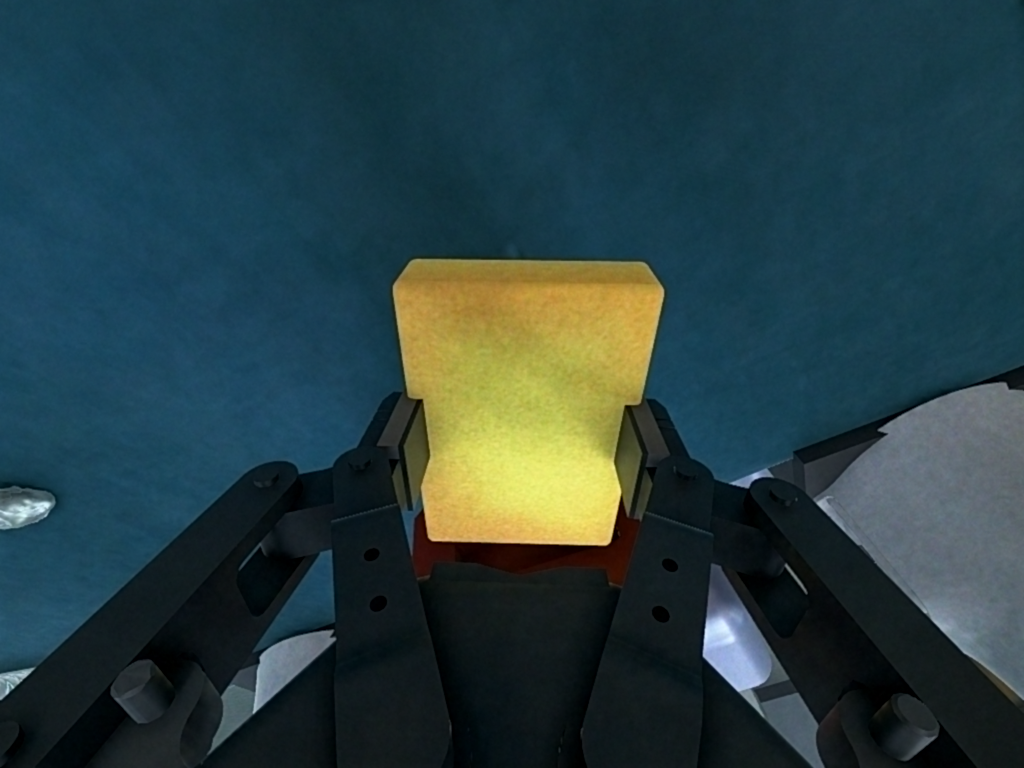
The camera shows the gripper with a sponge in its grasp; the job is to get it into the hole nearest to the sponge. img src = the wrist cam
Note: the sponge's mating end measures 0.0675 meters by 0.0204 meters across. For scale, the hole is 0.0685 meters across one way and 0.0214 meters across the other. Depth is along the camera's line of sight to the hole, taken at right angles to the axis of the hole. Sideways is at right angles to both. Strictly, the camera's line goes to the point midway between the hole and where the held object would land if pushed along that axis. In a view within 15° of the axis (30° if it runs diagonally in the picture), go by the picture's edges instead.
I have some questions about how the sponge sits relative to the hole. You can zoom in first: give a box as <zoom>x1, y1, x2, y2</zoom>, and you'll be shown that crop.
<zoom>210, 290, 680, 760</zoom>
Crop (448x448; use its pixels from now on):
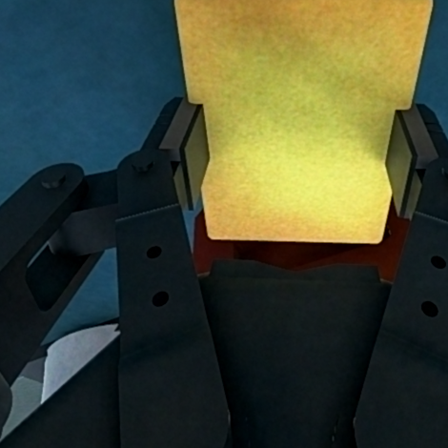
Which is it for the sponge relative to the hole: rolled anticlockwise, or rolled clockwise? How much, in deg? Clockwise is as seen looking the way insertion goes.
10 deg clockwise
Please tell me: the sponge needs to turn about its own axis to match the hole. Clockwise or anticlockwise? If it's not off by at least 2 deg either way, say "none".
Anticlockwise
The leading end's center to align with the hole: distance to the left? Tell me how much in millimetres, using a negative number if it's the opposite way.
-1.0
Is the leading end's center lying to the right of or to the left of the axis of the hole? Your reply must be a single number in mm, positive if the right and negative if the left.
-1.0
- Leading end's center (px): [294, 221]
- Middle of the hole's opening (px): [307, 239]
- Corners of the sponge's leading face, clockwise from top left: [217, 200], [374, 204], [381, 245], [207, 241]
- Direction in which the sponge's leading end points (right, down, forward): [0.01, 0.83, 0.56]
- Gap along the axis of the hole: 16.0 mm
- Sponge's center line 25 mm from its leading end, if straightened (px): [274, 185]
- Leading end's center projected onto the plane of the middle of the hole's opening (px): [306, 241]
